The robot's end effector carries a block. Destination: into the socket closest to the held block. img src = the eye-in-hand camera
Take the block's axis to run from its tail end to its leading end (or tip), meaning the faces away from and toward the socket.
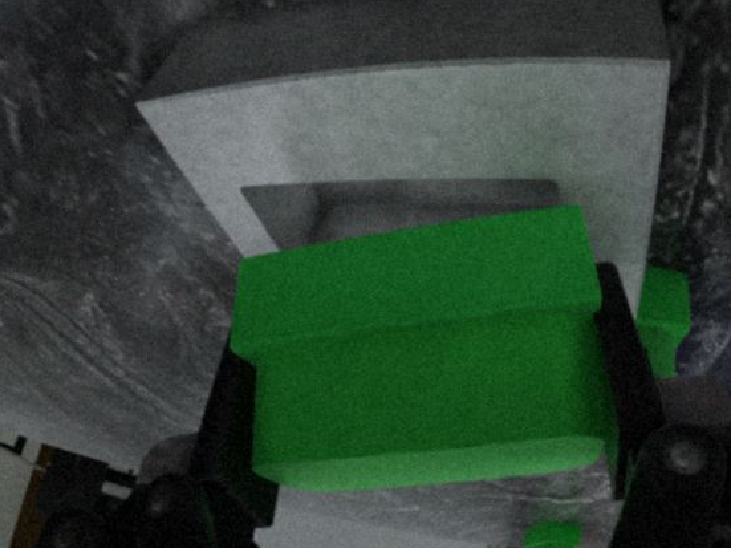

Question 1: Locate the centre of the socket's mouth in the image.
(403, 234)

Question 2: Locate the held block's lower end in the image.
(419, 273)

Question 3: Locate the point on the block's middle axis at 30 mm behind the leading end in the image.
(426, 421)

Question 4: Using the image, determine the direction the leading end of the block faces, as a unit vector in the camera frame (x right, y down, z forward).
[-0.06, -0.91, 0.41]

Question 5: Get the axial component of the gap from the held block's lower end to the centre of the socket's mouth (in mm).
10.2 mm

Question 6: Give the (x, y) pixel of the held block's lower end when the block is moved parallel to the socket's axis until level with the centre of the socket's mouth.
(428, 232)

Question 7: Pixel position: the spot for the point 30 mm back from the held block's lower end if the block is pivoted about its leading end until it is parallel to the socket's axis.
(387, 416)

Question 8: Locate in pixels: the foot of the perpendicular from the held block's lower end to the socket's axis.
(393, 274)

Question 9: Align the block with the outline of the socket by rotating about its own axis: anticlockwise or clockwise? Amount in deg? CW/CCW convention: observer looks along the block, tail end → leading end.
Anticlockwise, 1°

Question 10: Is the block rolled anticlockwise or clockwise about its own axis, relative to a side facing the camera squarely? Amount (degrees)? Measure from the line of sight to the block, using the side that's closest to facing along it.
Anticlockwise, 11°

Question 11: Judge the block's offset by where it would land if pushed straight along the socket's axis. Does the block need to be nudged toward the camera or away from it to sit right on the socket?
Away from it

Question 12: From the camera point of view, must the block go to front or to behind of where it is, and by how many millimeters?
To behind, 2.6 mm

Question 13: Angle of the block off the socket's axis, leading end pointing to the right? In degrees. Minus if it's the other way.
-14
